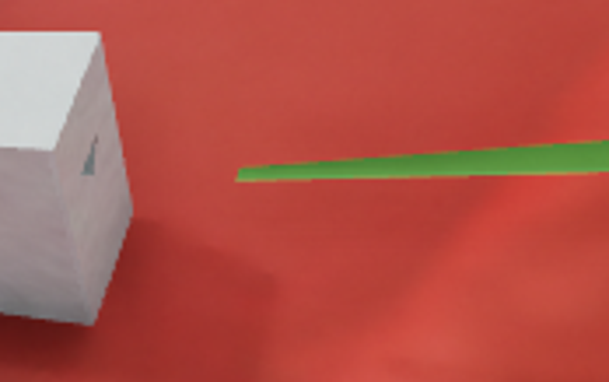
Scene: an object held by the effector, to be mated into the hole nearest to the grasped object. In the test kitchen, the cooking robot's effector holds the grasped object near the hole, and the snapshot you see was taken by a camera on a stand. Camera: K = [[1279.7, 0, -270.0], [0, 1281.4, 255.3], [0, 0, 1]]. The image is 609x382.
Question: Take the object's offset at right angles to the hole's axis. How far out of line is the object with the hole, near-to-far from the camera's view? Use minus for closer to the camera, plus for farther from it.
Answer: -3.6 mm
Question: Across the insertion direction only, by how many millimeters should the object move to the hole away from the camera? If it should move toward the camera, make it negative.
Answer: +3.6 mm
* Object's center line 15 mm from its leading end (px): (406,168)
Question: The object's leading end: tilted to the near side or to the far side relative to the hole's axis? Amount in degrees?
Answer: Far side, 5°
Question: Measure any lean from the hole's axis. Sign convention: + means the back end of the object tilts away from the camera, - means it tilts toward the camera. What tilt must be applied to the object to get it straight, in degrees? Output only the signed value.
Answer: +5
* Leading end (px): (238,175)
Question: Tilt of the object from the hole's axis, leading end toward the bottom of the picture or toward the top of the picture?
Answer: Down
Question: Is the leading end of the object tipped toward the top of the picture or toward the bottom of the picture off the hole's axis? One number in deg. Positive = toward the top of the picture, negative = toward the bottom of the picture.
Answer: -6
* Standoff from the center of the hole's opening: 15.8 mm
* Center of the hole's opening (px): (90,164)
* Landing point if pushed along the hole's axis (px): (80,166)
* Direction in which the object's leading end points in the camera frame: [-0.79, 0.01, 0.61]
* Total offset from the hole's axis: 3.6 mm
